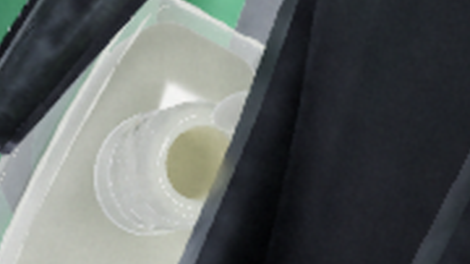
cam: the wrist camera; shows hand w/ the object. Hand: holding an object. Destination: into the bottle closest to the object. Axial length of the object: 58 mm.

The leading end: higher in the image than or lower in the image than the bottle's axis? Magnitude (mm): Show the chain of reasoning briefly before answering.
Leading end at (224, 112), bottle at (202, 162)
Gap along the axis ≈ 8.2 mm
Pushed straight in, it lands at (192, 122)
Its miss has a component of 40.6 px toward the top of the picture
Scale that way ≈ 11.02 px/mm
Offset = 40.6 / 11.02 = 3.7 mm
Answer: 3.7 mm higher

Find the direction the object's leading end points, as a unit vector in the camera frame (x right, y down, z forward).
[-0.52, 0.14, 0.84]

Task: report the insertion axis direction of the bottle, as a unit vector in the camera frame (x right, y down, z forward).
[-0.47, 0.25, 0.85]

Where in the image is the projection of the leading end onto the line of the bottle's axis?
(235, 153)
